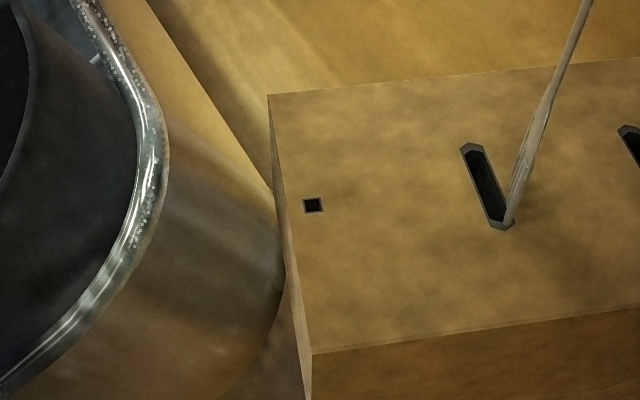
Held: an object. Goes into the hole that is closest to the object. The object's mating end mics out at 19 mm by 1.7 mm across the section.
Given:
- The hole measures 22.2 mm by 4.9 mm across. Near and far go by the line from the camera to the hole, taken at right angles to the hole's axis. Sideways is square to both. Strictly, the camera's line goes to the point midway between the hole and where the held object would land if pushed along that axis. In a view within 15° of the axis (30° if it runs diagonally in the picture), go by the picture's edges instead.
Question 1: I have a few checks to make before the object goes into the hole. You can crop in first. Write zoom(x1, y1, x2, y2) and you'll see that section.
zoom(250, 0, 640, 390)
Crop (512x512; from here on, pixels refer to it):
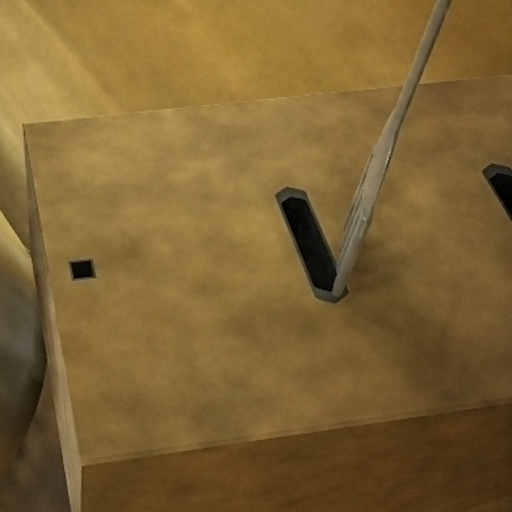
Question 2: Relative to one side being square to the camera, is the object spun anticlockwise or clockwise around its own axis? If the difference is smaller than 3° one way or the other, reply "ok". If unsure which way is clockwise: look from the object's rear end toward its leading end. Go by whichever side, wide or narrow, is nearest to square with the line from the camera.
Anticlockwise
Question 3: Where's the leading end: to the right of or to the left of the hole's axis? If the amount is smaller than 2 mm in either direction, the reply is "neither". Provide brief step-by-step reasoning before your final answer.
Leading end at (342, 258), hole at (310, 242)
Gap along the axis ≈ 1.2 mm
Pushed straight in, it lands at (340, 263)
Its miss has a component of 35.7 px to the right
Scale that way ≈ 5.86 px/mm
Offset = 35.7 / 5.86 = 6.1 mm
So: Right
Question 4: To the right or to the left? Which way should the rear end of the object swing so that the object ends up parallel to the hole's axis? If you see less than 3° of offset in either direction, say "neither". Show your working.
Leading end at (342, 258)
30 mm back along its center line: (393, 132)
If it were straight, that would be at (390, 131)
The difference has a component of 3.0 px to the right
At about 7.07 px/mm, that's 3.0 / 7.07 = 0.4 mm
Its rear end leans asin(0.4 / 30) = 1° that way, so its leading end points to the left
So: neither
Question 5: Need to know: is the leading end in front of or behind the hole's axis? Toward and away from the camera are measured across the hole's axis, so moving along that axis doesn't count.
In front
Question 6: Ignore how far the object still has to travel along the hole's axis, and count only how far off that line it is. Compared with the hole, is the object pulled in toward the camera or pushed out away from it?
Pulled in
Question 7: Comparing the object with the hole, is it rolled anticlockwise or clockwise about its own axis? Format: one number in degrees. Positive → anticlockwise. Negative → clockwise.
-27
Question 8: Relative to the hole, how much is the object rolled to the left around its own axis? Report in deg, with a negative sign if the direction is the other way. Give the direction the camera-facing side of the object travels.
27
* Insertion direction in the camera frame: [-0.02, 0.62, 0.78]
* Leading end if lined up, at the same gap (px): (311, 237)
